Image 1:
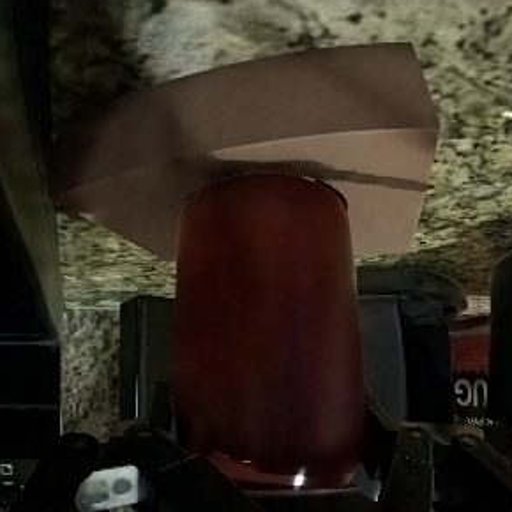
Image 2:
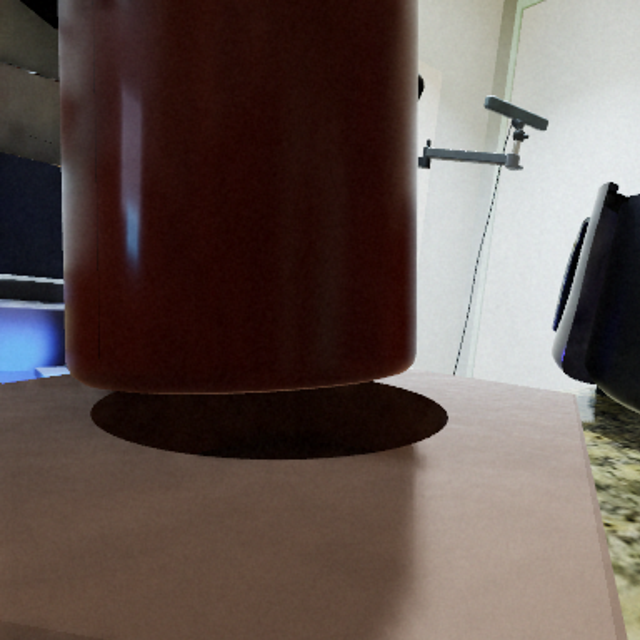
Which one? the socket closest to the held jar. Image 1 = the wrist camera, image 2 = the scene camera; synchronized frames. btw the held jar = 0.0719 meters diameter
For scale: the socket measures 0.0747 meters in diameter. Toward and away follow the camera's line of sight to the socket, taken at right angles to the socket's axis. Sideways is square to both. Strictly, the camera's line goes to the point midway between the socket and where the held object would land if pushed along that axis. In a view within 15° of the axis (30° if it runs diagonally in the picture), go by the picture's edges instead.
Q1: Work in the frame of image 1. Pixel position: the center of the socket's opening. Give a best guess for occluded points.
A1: (264, 213)
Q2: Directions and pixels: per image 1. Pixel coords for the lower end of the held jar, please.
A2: (263, 217)
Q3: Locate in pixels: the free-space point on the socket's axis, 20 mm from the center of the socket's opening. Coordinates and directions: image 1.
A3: (266, 254)
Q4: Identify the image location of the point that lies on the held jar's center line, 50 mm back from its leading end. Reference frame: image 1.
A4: (267, 329)
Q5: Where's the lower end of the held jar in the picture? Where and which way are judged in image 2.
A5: (269, 373)
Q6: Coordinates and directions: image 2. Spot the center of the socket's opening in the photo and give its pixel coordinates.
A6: (297, 403)
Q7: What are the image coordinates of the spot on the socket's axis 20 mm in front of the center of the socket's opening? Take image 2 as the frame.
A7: (306, 324)
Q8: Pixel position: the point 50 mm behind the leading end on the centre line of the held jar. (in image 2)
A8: (268, 172)
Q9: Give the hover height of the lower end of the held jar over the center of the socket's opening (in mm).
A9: 6.1 mm
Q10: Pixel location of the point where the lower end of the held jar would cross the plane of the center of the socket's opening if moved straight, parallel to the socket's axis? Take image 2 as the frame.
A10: (266, 397)
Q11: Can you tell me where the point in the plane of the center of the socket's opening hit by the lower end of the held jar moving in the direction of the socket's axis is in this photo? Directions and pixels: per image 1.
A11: (262, 205)
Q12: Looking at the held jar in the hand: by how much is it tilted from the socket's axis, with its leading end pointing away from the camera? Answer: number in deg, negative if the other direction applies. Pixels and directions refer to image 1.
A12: +8
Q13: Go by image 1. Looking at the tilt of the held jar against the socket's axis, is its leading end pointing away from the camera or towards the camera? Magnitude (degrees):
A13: Away, 8 degrees
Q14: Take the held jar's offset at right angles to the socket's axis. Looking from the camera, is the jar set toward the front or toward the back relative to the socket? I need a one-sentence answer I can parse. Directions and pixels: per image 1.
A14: It is set toward the front.
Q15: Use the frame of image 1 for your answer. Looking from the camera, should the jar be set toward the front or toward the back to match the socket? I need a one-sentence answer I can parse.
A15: It should be set toward the back.
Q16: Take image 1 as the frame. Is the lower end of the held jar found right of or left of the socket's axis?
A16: Left
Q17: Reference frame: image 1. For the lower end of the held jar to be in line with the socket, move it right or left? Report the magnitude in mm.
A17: Right, 0.9 mm
